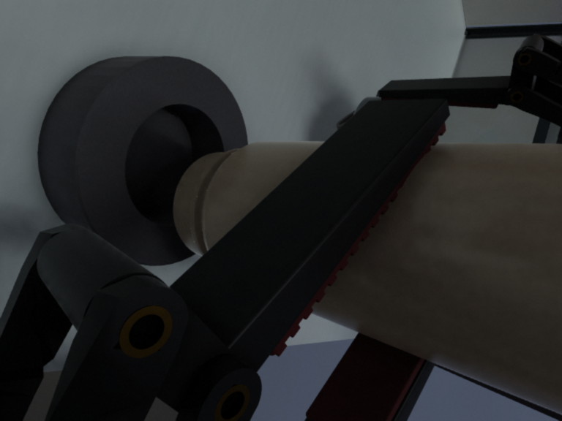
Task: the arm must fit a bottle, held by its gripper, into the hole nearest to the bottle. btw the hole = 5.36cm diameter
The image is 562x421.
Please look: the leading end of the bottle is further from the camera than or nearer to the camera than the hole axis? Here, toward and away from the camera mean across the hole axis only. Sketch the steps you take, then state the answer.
Leading end at (219,205), hole at (181,167)
Gap along the axis ≈ 15.7 mm
Pushed straight in, it lands at (195,198)
Its miss has a component of 22.3 px further from the camera
Scale that way ≈ 1.69 px/mm
Offset = 22.3 / 1.69 = 13.2 mm
Answer: further
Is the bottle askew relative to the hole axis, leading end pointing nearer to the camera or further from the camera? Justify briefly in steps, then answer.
If it were straight, the bottle would be seen about 47° from end-on
It's seen about 38° from end-on
Its tail end leans 47 - 38 = 9° nearer to the camera, so its leading end points further from the camera
Answer: further
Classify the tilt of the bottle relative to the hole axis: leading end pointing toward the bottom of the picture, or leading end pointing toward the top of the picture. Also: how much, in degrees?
4 degrees down
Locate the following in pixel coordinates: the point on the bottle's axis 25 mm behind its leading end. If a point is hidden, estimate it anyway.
(258,213)
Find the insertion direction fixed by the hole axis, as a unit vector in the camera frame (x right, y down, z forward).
[-0.80, -0.22, 0.55]
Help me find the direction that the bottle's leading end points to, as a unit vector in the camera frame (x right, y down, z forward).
[-0.73, -0.13, 0.68]
